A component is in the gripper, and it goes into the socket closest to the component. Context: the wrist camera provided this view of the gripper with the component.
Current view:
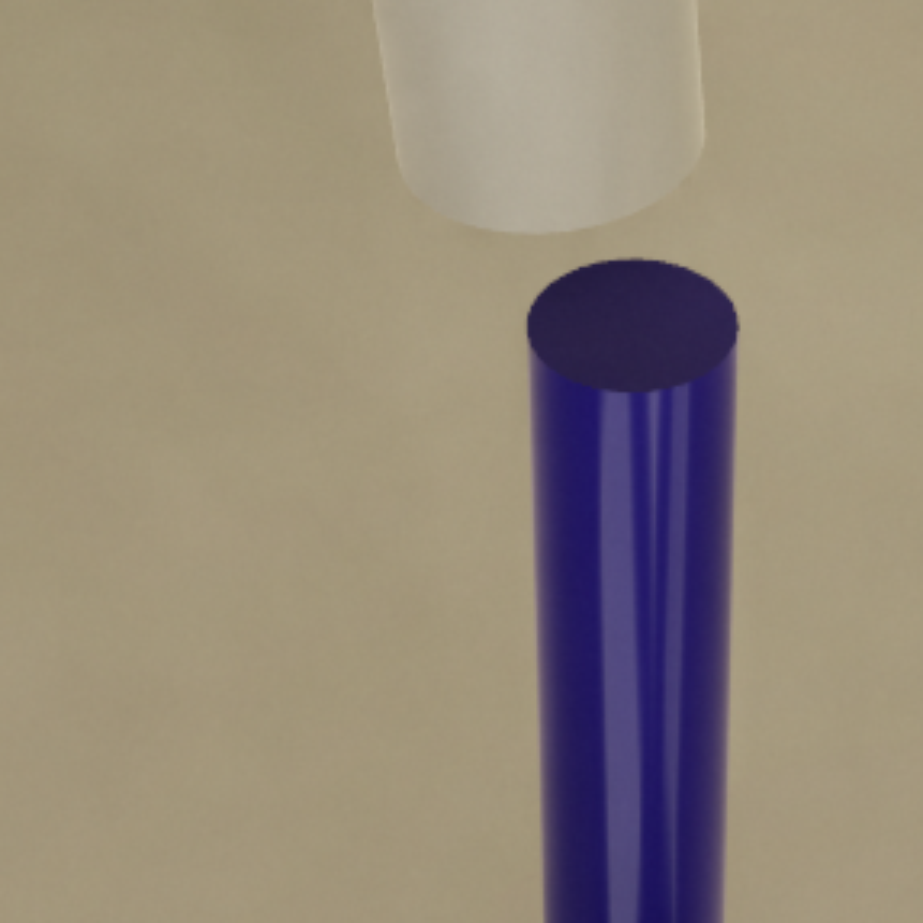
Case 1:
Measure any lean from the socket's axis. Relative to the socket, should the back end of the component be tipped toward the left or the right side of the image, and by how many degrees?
Toward the right side, 4 degrees
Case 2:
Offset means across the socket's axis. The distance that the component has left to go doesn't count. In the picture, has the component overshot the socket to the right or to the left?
It has overshot to the right.
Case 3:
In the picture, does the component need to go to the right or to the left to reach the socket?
It needs to go to the left.
